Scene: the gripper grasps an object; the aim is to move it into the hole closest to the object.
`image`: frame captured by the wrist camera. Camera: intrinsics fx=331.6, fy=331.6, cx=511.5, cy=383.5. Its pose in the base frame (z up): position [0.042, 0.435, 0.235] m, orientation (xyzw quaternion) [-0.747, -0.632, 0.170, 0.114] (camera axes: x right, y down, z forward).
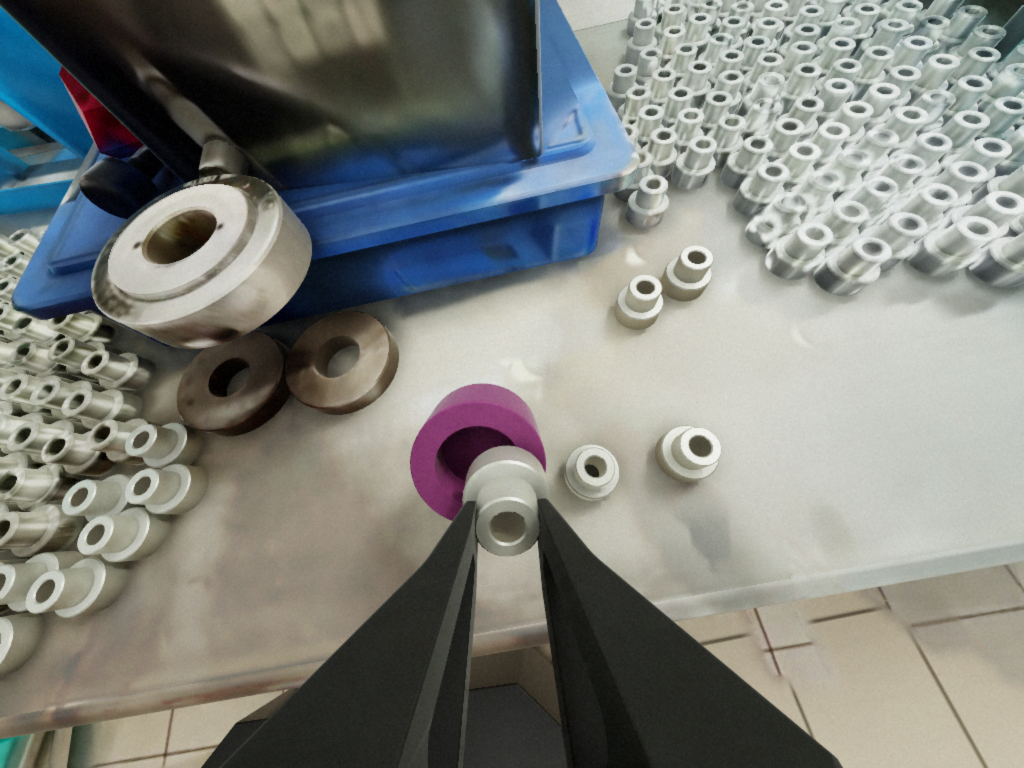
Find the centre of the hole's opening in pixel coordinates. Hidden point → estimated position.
[478, 467]
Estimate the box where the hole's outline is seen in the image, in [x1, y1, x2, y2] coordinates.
[434, 426, 521, 505]
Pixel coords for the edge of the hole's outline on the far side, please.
[476, 505]
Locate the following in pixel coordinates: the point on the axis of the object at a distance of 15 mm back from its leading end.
[506, 506]
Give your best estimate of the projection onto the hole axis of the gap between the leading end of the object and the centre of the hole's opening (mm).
2
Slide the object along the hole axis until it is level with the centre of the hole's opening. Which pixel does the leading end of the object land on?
[505, 480]
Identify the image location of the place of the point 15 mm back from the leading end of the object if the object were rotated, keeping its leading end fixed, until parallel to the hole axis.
[506, 506]
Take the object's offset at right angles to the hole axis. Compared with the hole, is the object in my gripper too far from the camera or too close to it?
It's too far from the camera.
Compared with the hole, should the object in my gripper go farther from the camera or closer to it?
It should go closer to the camera.
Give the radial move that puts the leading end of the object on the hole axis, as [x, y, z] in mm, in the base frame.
[-5.6, -9.0, 4.5]
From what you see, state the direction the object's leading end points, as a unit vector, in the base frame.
[-0.59, -0.04, -0.80]
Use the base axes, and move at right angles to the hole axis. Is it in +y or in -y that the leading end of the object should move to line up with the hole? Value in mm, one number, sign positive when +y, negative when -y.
-9
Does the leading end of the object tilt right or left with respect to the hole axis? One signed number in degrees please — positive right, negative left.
-1
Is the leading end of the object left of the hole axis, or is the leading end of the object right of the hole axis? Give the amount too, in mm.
10 mm right
